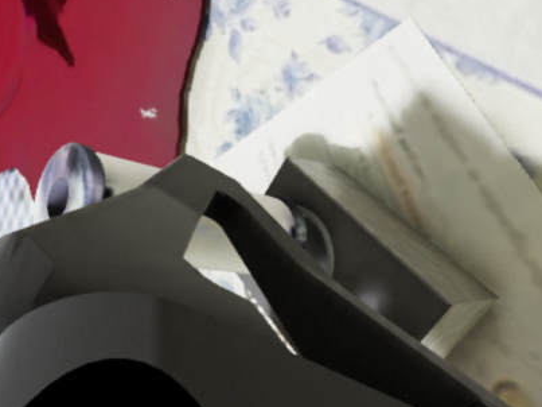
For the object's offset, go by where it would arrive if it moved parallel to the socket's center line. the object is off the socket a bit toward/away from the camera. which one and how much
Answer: away, 2.9 mm

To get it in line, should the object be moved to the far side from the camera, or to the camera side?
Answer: To the camera side, 2.9 mm.

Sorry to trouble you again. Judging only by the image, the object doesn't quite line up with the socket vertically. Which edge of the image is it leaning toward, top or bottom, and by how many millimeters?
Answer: Top, 4.6 mm

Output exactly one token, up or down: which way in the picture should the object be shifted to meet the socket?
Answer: down

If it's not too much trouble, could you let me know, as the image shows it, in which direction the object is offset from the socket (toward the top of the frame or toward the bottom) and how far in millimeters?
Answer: Toward the top of the frame, 4.6 mm

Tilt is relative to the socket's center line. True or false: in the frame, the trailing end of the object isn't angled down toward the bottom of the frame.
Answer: True

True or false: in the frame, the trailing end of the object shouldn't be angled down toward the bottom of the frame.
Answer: False
